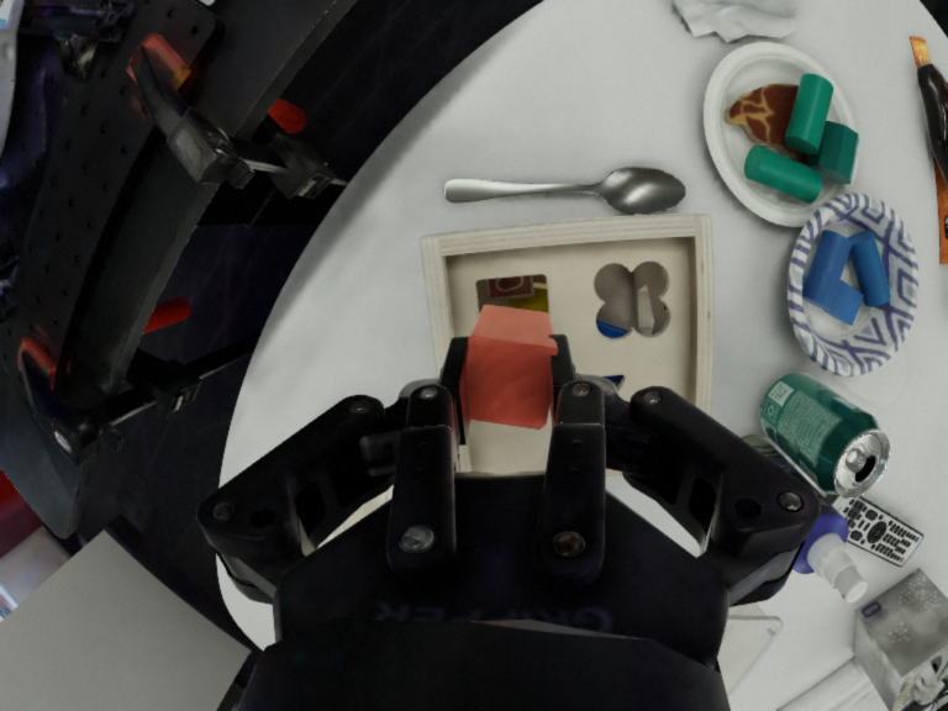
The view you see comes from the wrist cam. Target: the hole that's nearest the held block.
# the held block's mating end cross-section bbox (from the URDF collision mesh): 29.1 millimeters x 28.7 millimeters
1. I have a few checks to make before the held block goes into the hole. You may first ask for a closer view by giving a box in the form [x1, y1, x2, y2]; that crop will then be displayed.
[440, 250, 630, 440]
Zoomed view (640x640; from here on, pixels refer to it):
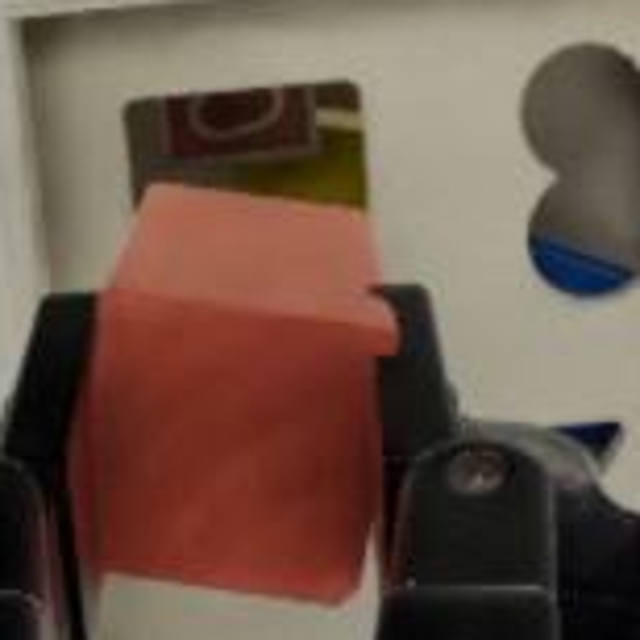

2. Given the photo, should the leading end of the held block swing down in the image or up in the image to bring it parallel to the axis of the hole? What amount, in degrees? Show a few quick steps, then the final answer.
Leading end at [245, 302]
50 mm back along its center line: [233, 420]
If it were straight, that would be at [246, 420]
The difference has a component of 1.0 px down in the image
At about 9.41 px/mm, that's 1.0 / 9.41 = 0.1 mm
Its back end leans asin(0.1 / 50) = 0° that way
Answer: 0°

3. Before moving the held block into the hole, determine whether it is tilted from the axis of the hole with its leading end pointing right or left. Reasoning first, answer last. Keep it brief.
Leading end at [245, 302]
50 mm back along its center line: [233, 420]
If it were straight, that would be at [246, 420]
The difference has a component of 12.9 px left
At about 9.81 px/mm, that's 12.9 / 9.81 = 1.3 mm
Its back end leans asin(1.3 / 50) = 1° that way, so its leading end points right
Answer: Right

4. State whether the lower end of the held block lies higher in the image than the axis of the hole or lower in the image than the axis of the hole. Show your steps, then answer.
Leading end at [245, 302], hole at [251, 208]
Gap along the axis ≈ 26.7 mm
Pushed straight in, it lands at [245, 259]
Its miss has a component of 51.0 px down in the image
Scale that way ≈ 6.73 px/mm
Offset = 51.0 / 6.73 = 7.6 mm
Answer: Lower

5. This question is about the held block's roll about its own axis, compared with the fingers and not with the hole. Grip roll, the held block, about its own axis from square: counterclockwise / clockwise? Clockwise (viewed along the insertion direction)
Clockwise

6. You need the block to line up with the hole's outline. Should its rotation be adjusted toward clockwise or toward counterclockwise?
It should be adjusted toward counterclockwise.

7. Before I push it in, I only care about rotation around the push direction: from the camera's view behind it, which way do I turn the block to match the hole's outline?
Counterclockwise
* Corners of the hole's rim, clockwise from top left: [120, 100], [359, 78], [377, 314], [145, 334]
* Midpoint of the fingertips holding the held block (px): [235, 365]
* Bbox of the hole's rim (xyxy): [120, 78, 377, 334]
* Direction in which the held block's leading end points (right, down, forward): [0.10, -0.27, 0.96]
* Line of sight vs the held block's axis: 14°
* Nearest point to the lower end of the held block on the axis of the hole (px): [251, 246]
